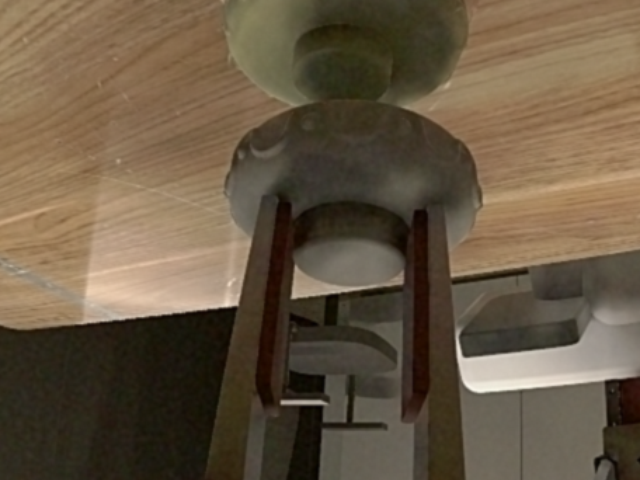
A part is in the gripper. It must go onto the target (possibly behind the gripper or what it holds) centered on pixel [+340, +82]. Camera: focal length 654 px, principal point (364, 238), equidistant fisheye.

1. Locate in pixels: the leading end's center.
(354, 168)
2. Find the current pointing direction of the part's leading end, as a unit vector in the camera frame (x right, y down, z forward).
[0.04, -0.88, 0.48]
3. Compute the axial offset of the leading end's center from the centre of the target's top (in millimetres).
22.6 mm
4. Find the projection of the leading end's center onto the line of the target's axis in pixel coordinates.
(333, 156)
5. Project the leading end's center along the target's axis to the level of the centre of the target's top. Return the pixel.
(359, 94)
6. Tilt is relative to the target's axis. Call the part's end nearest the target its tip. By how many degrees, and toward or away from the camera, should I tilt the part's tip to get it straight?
4 degrees, toward the camera.
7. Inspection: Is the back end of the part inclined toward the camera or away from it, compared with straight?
The back end is inclined 4° toward the camera.
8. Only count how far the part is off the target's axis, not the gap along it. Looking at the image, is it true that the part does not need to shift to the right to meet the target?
Yes
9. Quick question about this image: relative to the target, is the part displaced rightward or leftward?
It's displaced rightward.
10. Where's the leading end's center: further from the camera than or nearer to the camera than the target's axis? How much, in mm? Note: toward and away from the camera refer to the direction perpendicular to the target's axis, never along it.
Further, 4.6 mm
